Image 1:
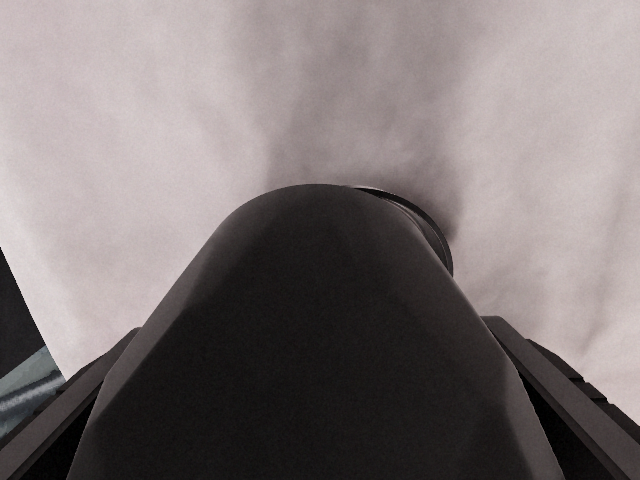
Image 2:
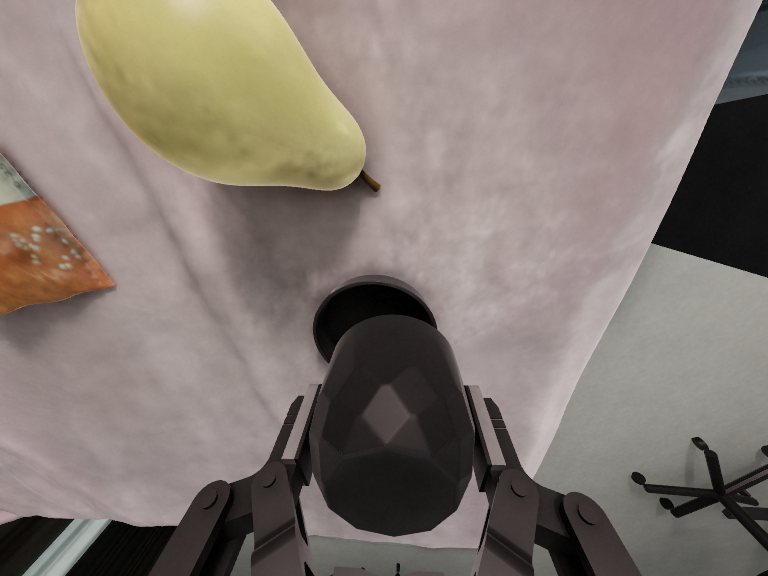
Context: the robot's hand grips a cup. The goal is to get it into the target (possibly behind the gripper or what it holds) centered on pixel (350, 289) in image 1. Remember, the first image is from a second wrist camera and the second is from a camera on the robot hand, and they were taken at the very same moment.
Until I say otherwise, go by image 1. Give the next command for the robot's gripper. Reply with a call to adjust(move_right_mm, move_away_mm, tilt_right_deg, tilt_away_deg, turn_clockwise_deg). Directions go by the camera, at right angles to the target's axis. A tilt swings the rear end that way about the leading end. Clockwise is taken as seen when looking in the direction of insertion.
adjust(12.1, 10.4, 1, -6, 0)

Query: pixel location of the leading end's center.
(317, 297)

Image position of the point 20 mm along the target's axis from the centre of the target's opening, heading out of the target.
(356, 322)

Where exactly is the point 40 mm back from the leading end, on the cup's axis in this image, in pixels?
(314, 438)

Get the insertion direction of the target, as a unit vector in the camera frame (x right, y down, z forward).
[0.00, -0.38, 0.93]

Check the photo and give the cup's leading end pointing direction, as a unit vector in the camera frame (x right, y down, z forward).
[0.01, -0.47, 0.88]

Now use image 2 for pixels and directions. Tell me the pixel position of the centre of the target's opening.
(374, 338)

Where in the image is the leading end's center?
(393, 370)

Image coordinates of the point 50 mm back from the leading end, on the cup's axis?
(391, 449)

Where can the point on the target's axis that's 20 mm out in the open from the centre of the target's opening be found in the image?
(371, 359)

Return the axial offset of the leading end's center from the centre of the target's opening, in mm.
18.6 mm

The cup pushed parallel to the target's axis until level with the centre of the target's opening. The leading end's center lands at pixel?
(393, 349)

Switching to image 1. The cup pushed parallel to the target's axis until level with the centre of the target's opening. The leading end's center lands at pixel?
(318, 269)

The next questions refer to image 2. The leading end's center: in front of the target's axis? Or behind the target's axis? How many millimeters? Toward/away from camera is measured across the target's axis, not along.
behind, 8.4 mm
